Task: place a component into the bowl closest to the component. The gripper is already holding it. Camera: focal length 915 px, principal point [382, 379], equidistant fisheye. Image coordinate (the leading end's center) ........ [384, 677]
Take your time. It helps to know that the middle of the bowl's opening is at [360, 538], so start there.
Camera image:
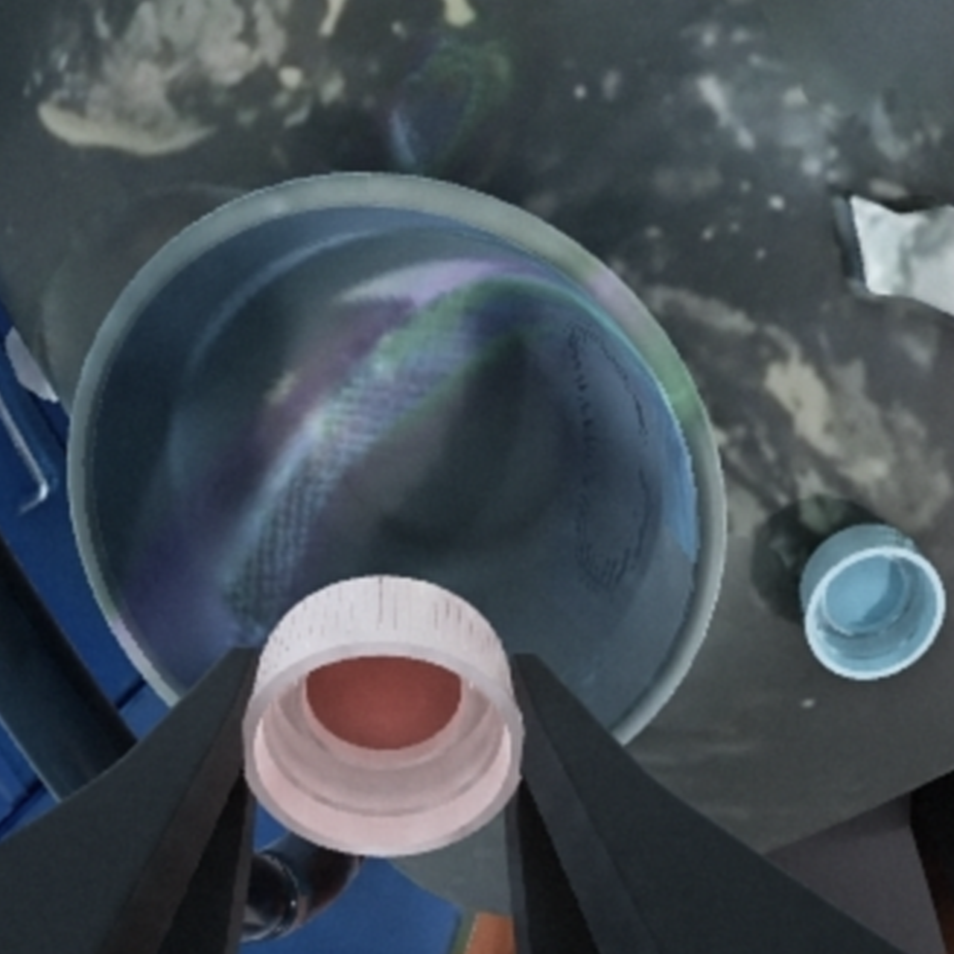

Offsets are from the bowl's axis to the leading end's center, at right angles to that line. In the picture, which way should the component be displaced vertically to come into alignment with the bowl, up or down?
Up

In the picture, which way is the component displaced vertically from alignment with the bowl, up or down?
Down

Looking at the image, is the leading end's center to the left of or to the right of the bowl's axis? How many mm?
12.7 mm right

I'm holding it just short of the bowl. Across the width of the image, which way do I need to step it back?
To the left.

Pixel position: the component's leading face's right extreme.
[505, 674]

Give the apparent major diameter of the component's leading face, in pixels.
241

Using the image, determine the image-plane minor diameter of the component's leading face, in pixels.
194

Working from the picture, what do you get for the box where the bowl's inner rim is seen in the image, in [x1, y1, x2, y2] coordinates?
[82, 200, 698, 803]

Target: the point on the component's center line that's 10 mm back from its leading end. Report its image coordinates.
[383, 726]

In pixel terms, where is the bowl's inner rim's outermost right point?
[698, 569]

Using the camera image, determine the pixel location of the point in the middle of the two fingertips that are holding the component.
[383, 688]

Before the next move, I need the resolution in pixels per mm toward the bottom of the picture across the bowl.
5.9

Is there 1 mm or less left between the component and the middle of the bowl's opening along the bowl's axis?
no

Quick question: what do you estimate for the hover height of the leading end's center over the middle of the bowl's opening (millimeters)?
31.2

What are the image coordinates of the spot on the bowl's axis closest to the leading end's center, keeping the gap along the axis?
[286, 629]

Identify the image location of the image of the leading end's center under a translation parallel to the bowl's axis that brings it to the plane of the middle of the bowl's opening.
[440, 575]
